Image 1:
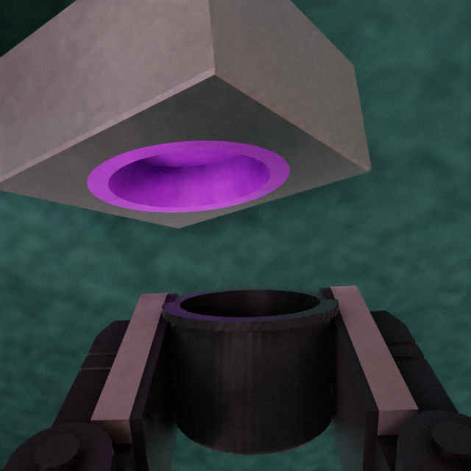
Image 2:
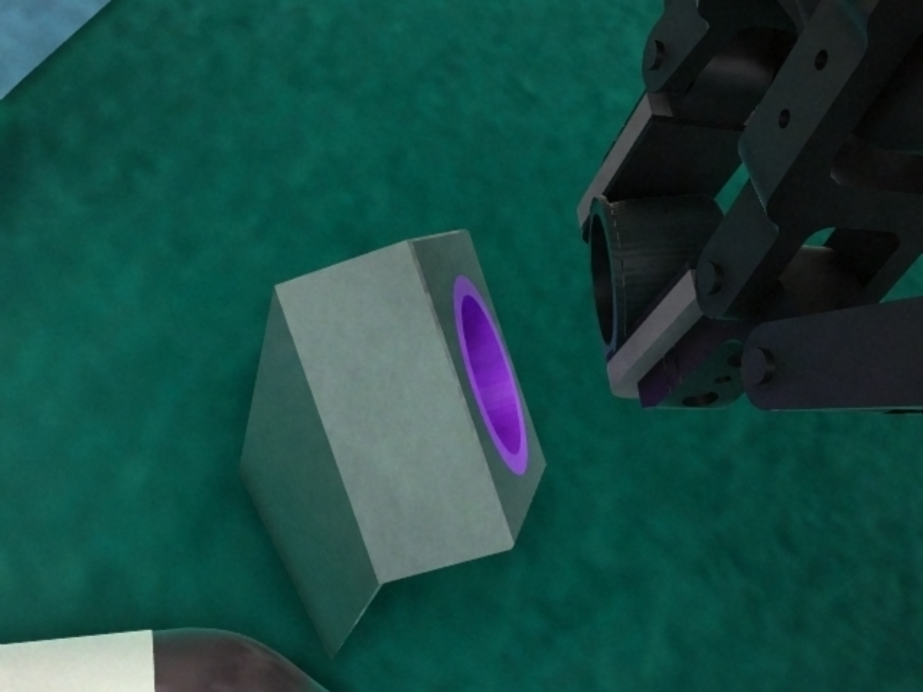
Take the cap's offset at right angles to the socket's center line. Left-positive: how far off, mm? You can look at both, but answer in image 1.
-9.3 mm

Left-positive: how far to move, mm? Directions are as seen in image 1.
9.3 mm

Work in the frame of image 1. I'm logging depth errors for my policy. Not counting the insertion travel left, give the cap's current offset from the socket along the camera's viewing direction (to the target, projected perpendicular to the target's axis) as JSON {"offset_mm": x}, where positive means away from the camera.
{"offset_mm": -6.0}

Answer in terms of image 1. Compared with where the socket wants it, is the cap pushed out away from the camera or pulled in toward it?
Pulled in

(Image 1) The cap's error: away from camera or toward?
Toward the camera.

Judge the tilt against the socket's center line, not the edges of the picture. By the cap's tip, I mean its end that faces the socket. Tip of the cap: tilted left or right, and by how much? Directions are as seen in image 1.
Right by 3°

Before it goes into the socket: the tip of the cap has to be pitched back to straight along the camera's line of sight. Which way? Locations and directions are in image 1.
Away from the lens
